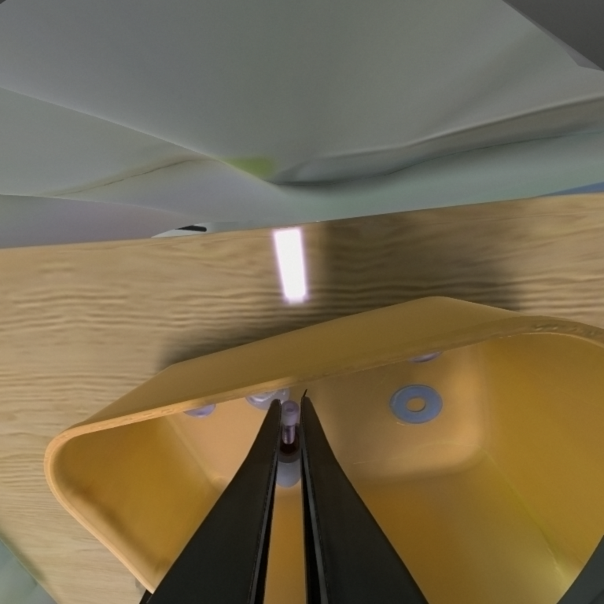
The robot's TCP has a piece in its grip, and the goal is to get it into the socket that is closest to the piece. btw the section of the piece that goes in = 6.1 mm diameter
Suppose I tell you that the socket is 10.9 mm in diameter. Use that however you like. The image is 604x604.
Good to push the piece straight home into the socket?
Not yet. Swing the piece's tail end 7.9° to the near side, pivoting on its leading end. Then push it straight in.
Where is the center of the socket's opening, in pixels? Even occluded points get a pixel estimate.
(288, 441)
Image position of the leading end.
(288, 438)
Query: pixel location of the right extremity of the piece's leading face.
(294, 438)
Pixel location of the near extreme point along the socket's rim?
(287, 453)
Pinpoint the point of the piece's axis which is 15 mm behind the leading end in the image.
(289, 418)
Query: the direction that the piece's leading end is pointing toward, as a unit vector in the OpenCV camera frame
[-0.05, 0.93, 0.36]
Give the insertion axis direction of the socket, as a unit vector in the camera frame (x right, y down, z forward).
[-0.05, 0.87, 0.49]
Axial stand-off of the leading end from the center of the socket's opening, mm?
3.4 mm
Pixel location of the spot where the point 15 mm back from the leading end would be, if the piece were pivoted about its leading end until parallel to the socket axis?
(288, 422)
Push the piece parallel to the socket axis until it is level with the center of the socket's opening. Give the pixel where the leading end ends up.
(288, 441)
